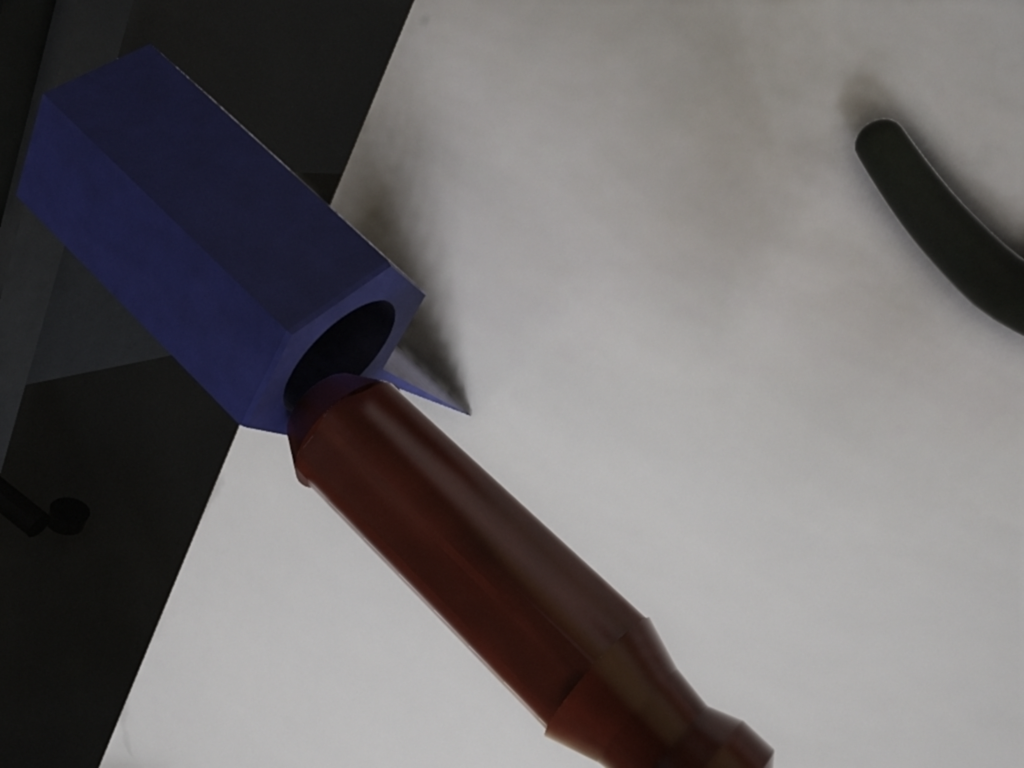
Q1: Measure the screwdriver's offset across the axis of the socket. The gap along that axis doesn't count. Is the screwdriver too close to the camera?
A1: No.
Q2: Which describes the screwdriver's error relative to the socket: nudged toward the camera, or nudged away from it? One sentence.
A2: It's nudged away from the camera.
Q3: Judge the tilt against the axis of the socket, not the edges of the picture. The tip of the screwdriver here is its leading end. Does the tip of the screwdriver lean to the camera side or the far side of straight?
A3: It leans to the far side, by 11°.
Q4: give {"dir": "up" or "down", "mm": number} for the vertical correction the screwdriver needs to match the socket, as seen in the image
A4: {"dir": "up", "mm": 6}
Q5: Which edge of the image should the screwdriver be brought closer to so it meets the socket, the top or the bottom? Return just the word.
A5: top
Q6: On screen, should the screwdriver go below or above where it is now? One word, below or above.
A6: above
